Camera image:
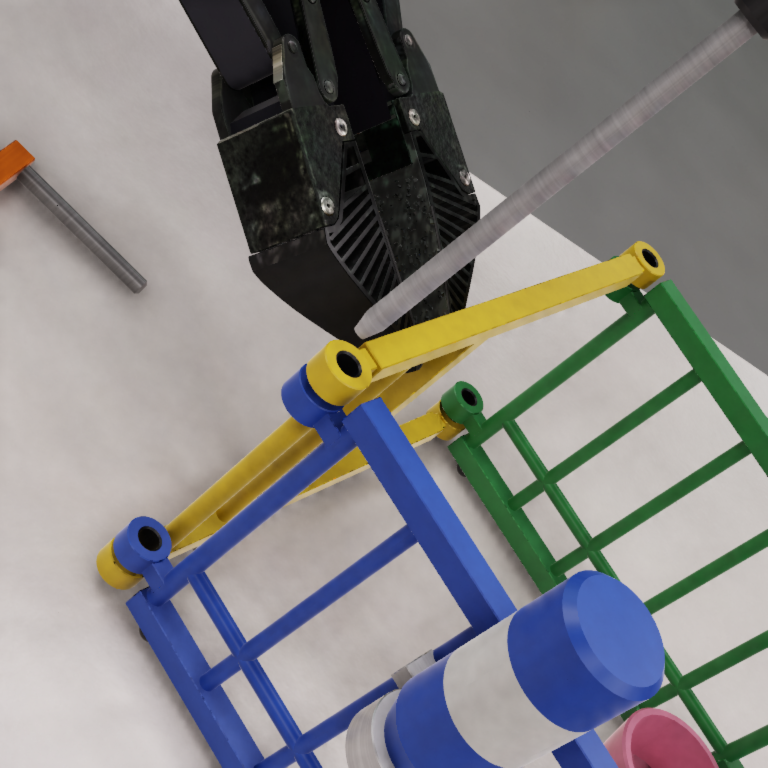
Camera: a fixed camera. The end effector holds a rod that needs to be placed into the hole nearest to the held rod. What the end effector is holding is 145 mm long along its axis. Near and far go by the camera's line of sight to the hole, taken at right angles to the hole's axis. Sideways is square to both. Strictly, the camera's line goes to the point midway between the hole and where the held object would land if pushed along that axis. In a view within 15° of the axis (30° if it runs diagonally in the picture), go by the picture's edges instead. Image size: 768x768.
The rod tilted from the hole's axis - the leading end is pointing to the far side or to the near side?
Near side
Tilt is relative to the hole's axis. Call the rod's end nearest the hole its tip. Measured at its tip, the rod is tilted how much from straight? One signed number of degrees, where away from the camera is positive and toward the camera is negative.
-16°
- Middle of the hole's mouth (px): [349, 364]
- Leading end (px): [359, 333]
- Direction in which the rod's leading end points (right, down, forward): [-0.74, 0.58, 0.35]
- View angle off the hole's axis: 53 degrees
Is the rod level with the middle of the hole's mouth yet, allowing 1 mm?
No
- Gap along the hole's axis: 8 mm
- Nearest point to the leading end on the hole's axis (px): [368, 346]
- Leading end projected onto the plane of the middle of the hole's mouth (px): [340, 350]
